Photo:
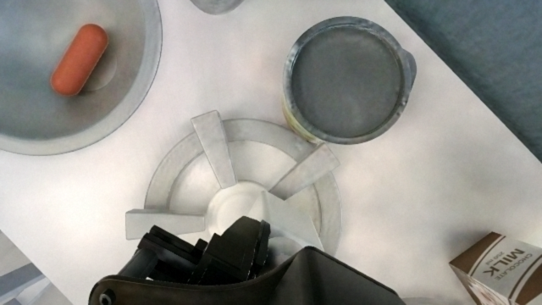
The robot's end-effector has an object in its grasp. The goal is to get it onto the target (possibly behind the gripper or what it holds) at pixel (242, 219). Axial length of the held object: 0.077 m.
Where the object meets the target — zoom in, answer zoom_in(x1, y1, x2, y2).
zoom_in(130, 95, 340, 305)
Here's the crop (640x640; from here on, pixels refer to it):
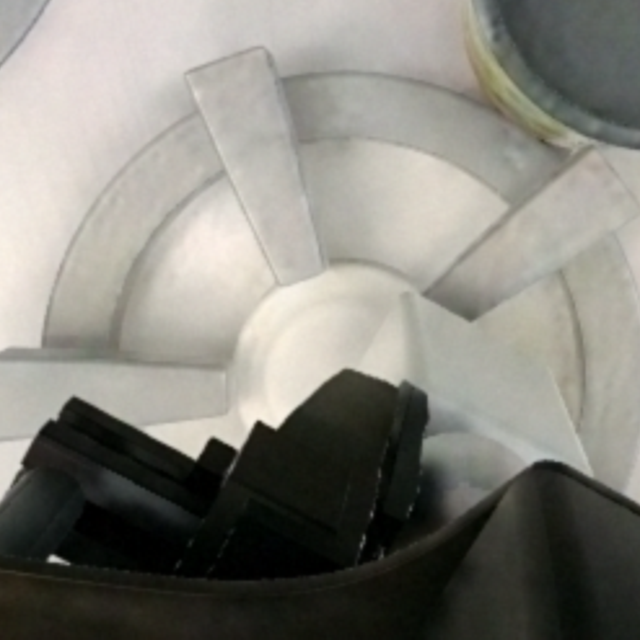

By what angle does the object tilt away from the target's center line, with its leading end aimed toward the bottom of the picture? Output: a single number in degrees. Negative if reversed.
-4

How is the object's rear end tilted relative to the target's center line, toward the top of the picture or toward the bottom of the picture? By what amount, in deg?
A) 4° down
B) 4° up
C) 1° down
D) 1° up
A

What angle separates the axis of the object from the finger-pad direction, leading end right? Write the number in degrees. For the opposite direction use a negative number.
-1

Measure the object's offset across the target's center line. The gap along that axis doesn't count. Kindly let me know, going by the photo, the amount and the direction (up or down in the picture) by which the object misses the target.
Down, 1 mm

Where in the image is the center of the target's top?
(343, 379)

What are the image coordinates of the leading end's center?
(437, 402)

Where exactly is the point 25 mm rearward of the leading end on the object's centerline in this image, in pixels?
(444, 446)

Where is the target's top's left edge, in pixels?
(258, 379)

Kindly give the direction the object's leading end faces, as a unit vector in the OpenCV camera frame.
[-0.05, -0.06, 1.00]

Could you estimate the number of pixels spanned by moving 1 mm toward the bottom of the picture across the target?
4.8

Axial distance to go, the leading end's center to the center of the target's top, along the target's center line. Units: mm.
Unclear from nearly end-on: roughly 0 to 21 mm. A side view would settle it.

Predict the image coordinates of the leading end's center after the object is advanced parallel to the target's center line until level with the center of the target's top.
(435, 384)

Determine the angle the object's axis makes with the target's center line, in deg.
5
